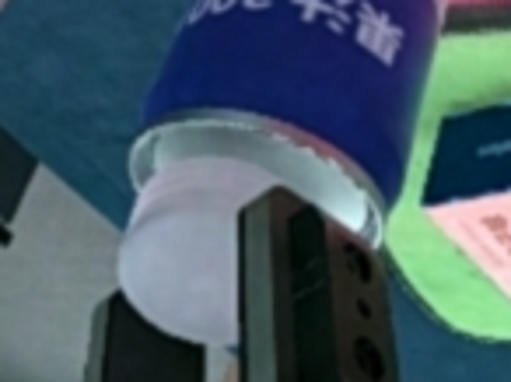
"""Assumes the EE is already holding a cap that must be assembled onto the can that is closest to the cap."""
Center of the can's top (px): [256, 193]
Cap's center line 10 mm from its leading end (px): [212, 265]
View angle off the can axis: 61 deg
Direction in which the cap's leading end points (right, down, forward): [0.11, -0.70, 0.70]
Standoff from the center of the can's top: 11 mm
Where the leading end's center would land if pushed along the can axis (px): [239, 178]
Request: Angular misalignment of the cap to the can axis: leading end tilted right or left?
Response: Left
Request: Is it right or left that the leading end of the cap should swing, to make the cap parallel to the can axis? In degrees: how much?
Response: Right, 5 deg
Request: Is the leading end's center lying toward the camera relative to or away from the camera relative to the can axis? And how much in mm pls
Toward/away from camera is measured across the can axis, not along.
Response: Toward, 3 mm
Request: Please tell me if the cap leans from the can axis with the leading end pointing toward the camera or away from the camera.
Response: Away
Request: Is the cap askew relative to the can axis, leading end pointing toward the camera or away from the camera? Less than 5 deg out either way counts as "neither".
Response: Away
